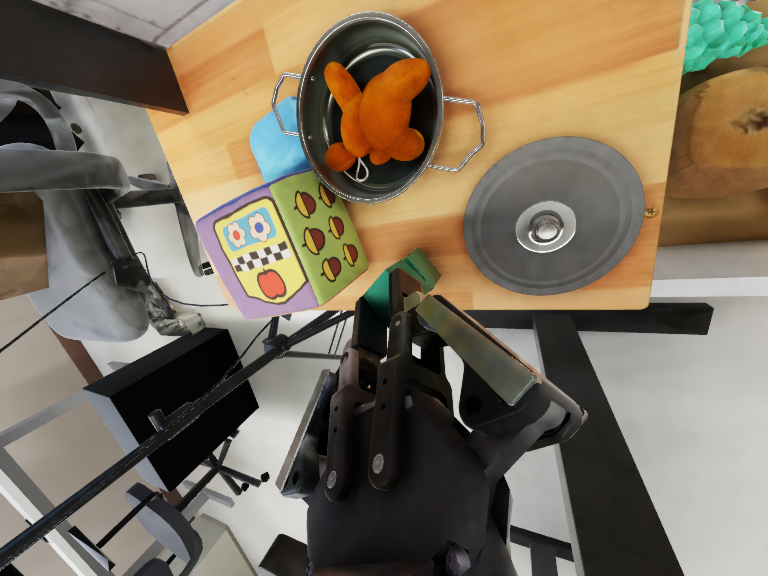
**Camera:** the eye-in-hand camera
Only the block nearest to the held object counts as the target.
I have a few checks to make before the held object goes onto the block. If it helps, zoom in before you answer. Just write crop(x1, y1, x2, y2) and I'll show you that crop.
crop(340, 230, 440, 330)
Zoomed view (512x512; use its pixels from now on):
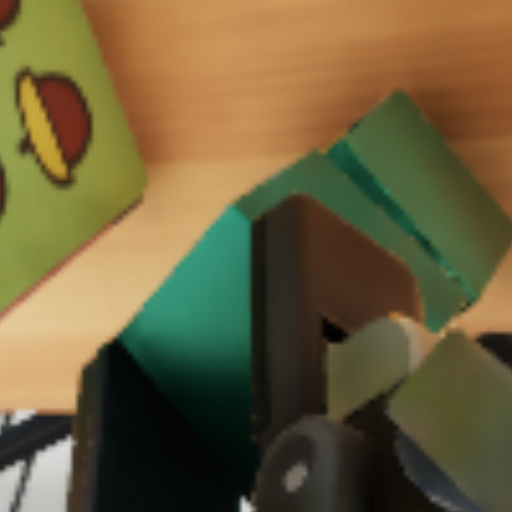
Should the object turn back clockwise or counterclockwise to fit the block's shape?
clockwise
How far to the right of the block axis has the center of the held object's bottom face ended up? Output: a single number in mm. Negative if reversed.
-0.1
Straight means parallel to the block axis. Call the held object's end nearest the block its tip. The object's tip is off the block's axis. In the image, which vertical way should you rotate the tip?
Up
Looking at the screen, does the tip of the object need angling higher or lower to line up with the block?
Higher
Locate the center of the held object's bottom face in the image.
(326, 290)
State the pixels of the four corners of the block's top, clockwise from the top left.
(199, 255), (341, 136), (480, 302), (329, 408)
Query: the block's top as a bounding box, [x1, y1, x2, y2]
[199, 136, 480, 408]
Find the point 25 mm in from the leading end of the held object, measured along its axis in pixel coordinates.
(257, 352)
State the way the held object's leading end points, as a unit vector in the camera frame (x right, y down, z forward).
[0.41, -0.32, 0.86]
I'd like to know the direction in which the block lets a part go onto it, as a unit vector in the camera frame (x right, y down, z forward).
[0.38, -0.37, 0.84]
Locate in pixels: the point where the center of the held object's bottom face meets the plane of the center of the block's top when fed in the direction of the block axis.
(334, 281)
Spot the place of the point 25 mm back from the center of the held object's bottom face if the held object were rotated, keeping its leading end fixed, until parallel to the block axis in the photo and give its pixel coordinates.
(262, 364)
